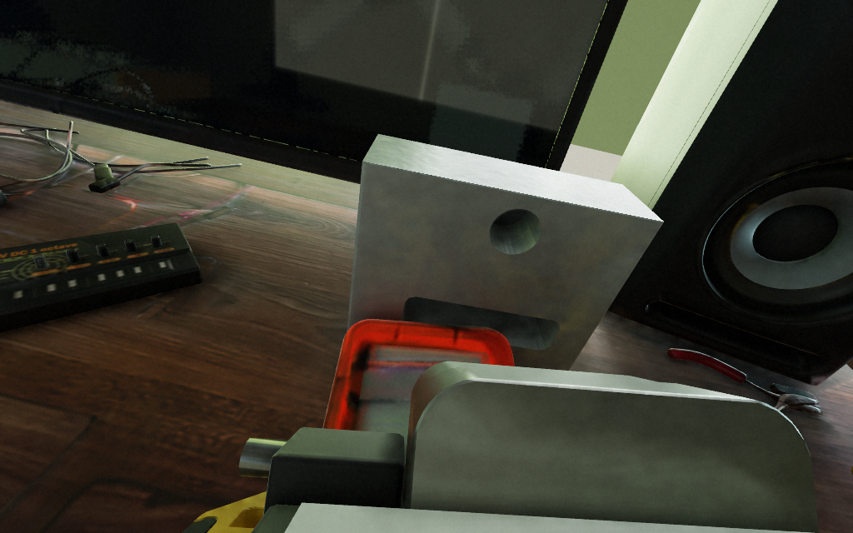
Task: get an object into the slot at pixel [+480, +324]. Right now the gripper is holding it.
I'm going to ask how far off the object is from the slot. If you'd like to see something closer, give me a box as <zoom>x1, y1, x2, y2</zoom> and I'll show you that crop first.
<zoom>190, 43, 680, 533</zoom>
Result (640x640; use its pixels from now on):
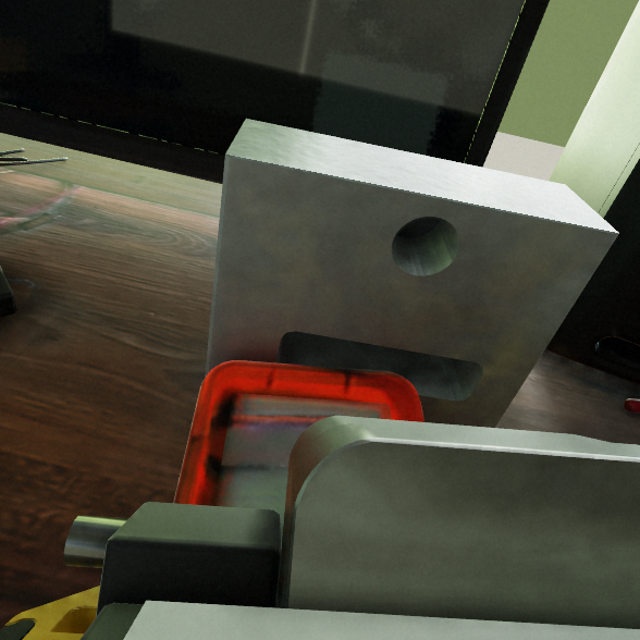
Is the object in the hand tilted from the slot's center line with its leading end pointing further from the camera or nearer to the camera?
nearer
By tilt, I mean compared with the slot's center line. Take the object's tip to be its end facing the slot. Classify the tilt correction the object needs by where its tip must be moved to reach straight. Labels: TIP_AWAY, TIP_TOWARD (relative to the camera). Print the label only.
TIP_AWAY
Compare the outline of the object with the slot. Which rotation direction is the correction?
Clockwise
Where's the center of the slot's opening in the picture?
x=379, y=367
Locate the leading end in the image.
x=310, y=377
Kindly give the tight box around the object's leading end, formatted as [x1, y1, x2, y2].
[224, 356, 400, 397]
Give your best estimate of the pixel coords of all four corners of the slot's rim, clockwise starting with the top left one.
x=282, y=328, x=488, y=364, x=466, y=403, x=274, y=371
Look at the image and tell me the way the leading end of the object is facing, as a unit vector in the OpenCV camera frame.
[0.02, -0.68, 0.73]
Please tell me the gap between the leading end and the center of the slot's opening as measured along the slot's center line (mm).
5.0 mm
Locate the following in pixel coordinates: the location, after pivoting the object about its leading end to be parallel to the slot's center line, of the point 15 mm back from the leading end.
x=309, y=406
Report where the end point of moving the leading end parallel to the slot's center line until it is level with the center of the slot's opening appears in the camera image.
x=311, y=368
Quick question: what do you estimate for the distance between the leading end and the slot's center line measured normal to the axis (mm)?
27.4 mm
